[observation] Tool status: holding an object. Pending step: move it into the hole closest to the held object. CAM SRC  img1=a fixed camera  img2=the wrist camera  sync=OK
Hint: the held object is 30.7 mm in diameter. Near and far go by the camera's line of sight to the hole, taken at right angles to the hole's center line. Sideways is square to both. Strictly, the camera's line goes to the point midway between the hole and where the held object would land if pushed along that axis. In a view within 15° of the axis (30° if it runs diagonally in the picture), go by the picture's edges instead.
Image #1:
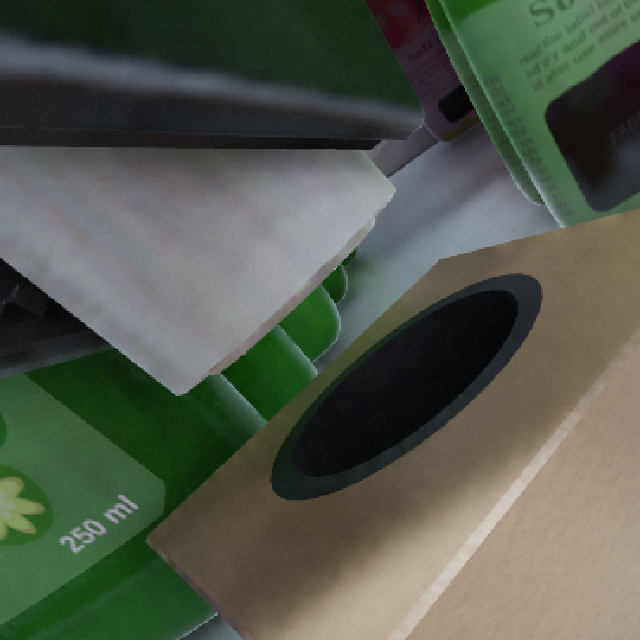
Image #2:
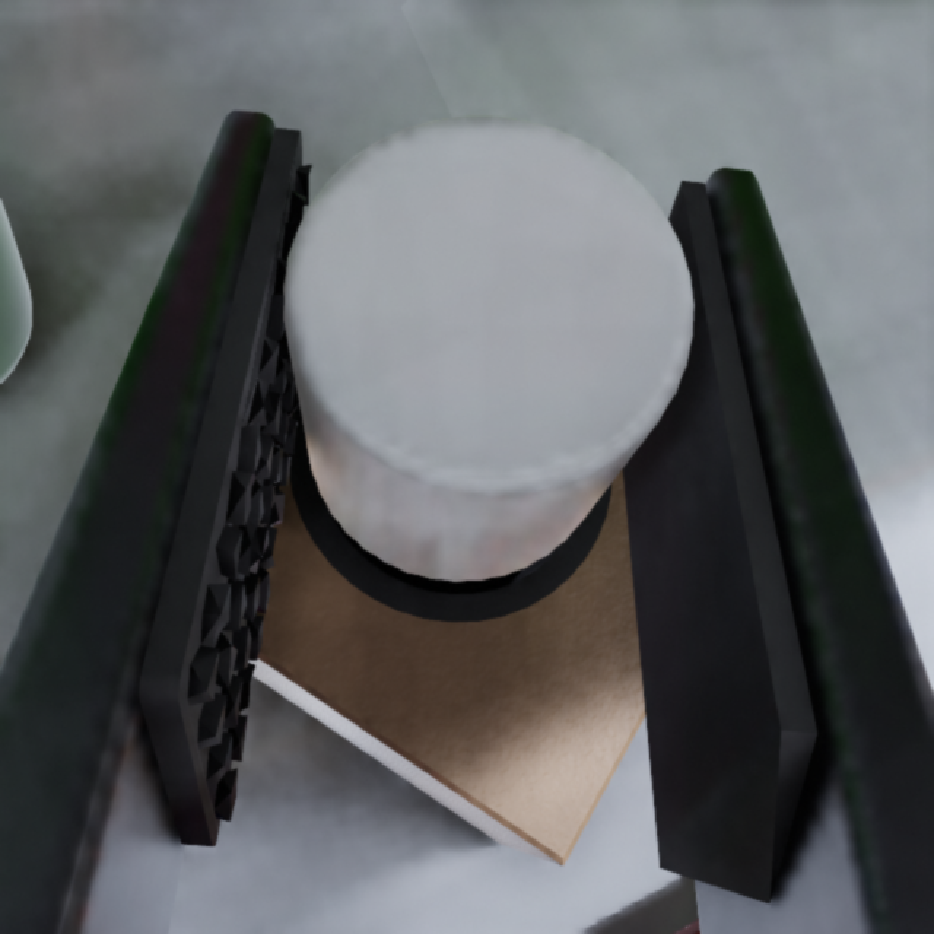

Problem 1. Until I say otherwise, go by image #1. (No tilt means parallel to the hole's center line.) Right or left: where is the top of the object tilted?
left
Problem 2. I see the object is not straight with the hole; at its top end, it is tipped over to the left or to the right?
It is tipped to the left.
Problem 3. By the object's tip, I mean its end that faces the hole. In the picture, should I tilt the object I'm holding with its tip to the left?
Yes
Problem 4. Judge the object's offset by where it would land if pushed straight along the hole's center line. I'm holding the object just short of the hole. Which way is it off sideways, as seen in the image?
Left.
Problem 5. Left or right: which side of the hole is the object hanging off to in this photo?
left
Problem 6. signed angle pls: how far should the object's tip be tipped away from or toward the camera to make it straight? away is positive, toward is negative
+5°
